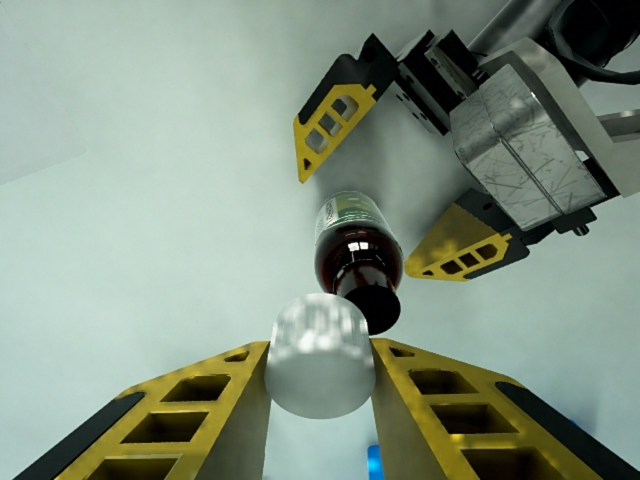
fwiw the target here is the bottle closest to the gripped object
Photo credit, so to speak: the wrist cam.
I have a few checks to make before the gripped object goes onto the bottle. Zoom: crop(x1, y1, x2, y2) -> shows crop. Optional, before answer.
crop(150, 190, 440, 480)
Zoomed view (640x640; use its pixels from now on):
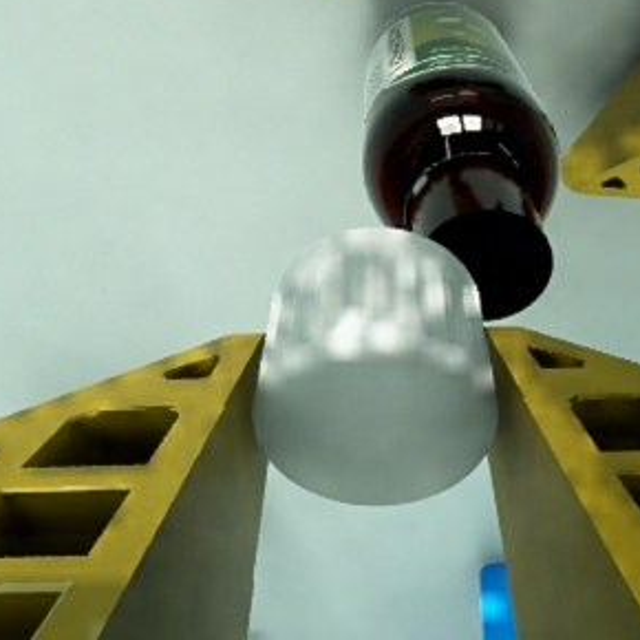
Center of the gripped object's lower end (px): (376, 312)
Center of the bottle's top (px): (484, 267)
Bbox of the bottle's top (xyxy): [416, 208, 553, 322]
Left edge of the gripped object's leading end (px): (275, 322)
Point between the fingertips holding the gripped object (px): (375, 361)
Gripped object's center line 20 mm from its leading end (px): (375, 432)
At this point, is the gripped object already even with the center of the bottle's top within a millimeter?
No
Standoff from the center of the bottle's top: 25 mm
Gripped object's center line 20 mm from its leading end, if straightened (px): (375, 428)
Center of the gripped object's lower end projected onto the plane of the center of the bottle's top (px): (376, 216)
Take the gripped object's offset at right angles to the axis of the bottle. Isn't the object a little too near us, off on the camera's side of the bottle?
Yes
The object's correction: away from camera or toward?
Away from the camera.
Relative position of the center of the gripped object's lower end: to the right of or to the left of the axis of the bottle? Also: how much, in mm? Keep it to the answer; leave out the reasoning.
Left, 18 mm
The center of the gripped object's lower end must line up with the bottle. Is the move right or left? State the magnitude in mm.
Right, 18 mm
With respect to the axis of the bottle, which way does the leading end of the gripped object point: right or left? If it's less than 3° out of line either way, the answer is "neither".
neither
